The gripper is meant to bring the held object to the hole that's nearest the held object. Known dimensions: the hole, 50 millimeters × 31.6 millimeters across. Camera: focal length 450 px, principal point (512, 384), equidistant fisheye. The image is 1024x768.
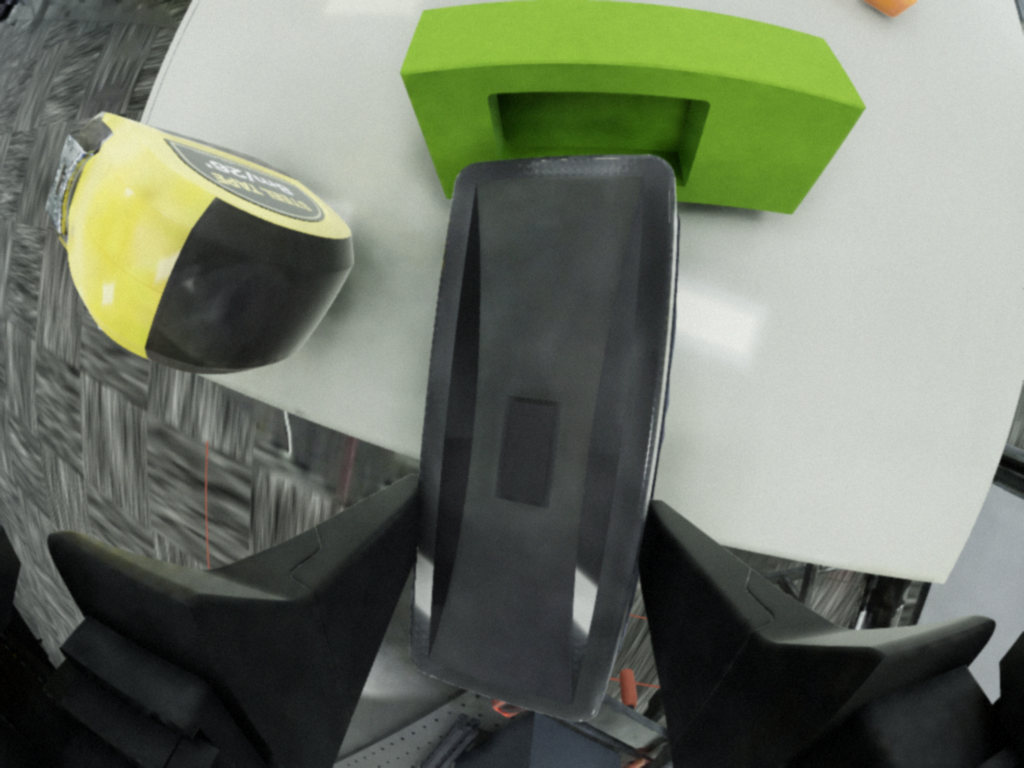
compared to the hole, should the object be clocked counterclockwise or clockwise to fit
clockwise

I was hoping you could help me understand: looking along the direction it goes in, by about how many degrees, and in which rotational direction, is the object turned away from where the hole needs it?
14° counterclockwise

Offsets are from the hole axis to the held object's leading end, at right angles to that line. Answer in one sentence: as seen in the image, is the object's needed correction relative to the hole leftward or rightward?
Its needed correction is rightward.

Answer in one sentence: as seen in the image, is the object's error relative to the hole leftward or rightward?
Its error is leftward.

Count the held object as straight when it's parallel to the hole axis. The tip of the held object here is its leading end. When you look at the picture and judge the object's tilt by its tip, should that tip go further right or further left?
The tip should go further left.

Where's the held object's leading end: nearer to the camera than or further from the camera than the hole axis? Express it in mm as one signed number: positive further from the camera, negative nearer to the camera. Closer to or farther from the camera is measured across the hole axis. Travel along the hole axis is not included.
5

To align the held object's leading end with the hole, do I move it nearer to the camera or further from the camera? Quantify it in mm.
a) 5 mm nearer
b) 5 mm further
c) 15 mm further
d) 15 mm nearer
a

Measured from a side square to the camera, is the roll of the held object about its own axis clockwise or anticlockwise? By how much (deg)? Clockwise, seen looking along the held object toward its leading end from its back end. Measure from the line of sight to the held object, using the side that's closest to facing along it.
Anticlockwise, 15°

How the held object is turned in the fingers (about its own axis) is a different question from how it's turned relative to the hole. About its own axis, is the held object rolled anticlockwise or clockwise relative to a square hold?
Anticlockwise

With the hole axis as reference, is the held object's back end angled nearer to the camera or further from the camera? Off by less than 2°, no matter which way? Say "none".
Further

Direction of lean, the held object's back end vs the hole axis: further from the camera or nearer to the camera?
Further
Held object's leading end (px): (576, 182)
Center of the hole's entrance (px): (598, 141)
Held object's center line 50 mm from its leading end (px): (556, 393)
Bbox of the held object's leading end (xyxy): [463, 151, 673, 210]
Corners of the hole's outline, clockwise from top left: (486, 93), (714, 102), (685, 186), (502, 181)
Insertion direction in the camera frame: [0.05, -0.97, 0.24]
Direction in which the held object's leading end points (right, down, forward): [0.11, -0.99, -0.02]
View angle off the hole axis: 45°
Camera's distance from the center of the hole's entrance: 11.4 cm
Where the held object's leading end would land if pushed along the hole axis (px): (575, 154)
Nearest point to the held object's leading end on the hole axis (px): (601, 170)
